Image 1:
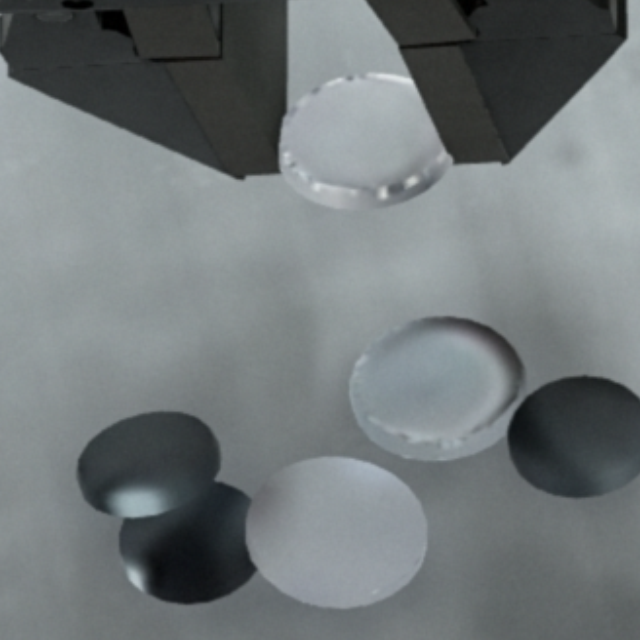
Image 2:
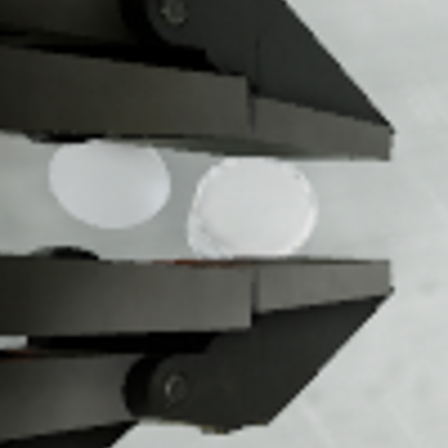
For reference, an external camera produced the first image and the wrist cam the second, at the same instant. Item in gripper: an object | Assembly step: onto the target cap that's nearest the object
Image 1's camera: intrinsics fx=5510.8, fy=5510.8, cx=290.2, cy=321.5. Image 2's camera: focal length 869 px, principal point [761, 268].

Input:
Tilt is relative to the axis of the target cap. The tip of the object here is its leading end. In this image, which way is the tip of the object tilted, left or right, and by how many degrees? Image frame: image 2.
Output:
Left, 4 degrees
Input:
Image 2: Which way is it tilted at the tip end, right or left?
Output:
left
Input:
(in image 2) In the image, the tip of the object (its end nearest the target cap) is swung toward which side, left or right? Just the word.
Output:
left
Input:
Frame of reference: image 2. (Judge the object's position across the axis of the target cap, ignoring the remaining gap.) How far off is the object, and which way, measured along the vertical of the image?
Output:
5.5 mm toward the top
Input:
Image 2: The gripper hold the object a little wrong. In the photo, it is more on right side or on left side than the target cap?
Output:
Right side
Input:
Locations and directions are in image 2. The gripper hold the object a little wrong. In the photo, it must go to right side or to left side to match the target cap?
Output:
Left side
